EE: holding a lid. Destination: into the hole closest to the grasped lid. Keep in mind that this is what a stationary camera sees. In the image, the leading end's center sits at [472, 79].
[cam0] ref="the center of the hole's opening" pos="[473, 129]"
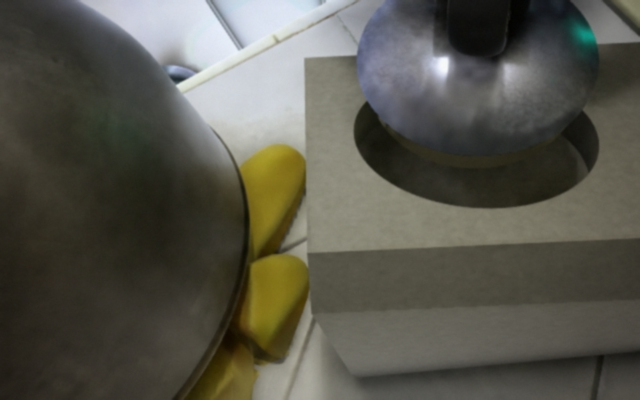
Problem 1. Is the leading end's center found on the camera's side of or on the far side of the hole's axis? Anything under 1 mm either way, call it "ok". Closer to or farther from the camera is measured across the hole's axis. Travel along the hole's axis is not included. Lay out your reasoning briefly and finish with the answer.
Leading end at [472, 79], hole at [473, 129]
Gap along the axis ≈ 13.3 mm
Pushed straight in, it lands at [468, 114]
Its miss has a component of 15.3 px away from the camera
Scale that way ≈ 1.67 px/mm
Offset = 15.3 / 1.67 = 9.2 mm
Final answer: far side

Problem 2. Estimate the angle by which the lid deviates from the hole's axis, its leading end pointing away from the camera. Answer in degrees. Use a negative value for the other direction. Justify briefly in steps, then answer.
If it were straight, the lid would be seen about 59° from end-on
It's seen about 38° from end-on
Its back end leans 59 - 38 = 21° towards the camera, so its leading end points away from the camera
Final answer: 21

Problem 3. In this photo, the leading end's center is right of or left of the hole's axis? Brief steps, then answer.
Leading end at [472, 79], hole at [473, 129]
Gap along the axis ≈ 13.3 mm
Pushed straight in, it lands at [468, 114]
Its miss has a component of 6.9 px left
Scale that way ≈ 3.04 px/mm
Offset = 6.9 / 3.04 = 2.3 mm
Final answer: left

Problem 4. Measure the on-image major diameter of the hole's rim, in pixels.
246 px

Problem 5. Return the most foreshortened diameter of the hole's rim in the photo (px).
138 px

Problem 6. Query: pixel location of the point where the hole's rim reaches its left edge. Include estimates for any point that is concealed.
[355, 118]

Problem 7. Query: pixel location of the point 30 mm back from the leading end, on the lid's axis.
[478, 16]

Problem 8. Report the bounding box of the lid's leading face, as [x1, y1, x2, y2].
[369, 2, 579, 167]

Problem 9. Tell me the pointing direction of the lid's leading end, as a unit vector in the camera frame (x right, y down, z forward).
[0.12, 0.47, 0.87]

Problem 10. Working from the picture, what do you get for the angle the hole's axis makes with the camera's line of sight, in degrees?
56°
